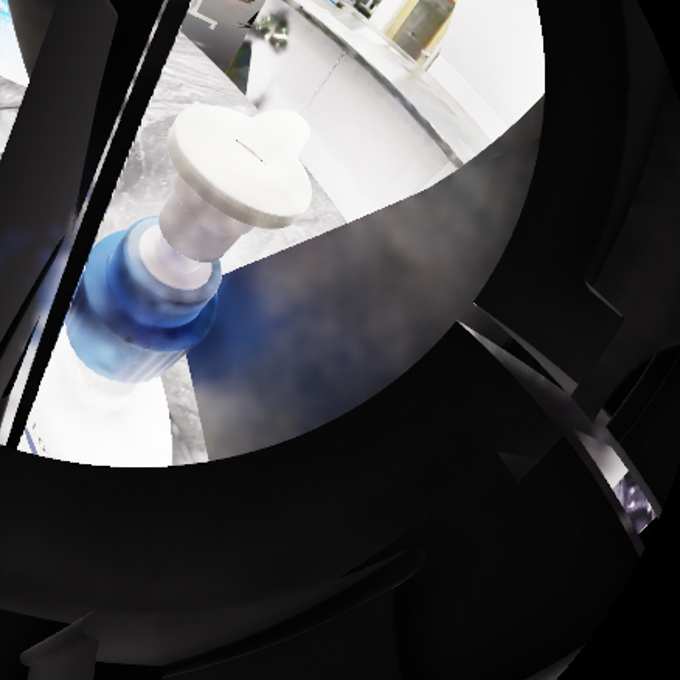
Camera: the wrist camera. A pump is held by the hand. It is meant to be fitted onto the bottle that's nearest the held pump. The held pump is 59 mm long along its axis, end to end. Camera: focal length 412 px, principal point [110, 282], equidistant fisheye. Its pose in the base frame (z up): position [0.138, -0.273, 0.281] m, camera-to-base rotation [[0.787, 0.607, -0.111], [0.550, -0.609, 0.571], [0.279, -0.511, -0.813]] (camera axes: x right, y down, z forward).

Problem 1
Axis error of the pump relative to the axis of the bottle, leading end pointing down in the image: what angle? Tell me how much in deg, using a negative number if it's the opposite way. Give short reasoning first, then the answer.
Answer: Leading end at [124, 327]
50 mm back along its center line: [223, 187]
If it were straight, that would be at [223, 188]
The difference has a component of 1.3 px up in the image
At about 4.68 px/mm, that's 1.3 / 4.68 = 0.3 mm
Its top leans asin(0.3 / 50) = 0° that way
Answer: 0

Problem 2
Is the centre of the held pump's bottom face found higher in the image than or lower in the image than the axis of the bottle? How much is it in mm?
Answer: lower, 2.7 mm

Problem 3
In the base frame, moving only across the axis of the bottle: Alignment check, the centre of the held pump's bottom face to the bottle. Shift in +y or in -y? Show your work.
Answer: Move right ≈ 6.1 mm, along [0.82, 0.57, 0.00]
Move down in the image ≈ -2.7 mm, along [0.57, -0.82, 0.00]
y: 6.1 × 0.57 + -2.7 × -0.82 = 5.7 mm
Answer: +y

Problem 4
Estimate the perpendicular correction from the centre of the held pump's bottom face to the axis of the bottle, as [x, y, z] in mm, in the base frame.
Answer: [3.5, 5.7, 0.0]

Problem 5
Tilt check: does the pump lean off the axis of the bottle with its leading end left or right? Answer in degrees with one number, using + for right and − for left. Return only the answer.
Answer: 0

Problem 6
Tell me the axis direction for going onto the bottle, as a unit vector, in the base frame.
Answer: [0.00, 0.00, -1.00]
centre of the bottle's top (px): [113, 361]
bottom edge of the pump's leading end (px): [125, 385]
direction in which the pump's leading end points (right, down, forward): [-0.28, 0.52, 0.81]
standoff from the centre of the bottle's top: 29.7 mm
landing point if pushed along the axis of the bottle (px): [94, 367]
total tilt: 0°
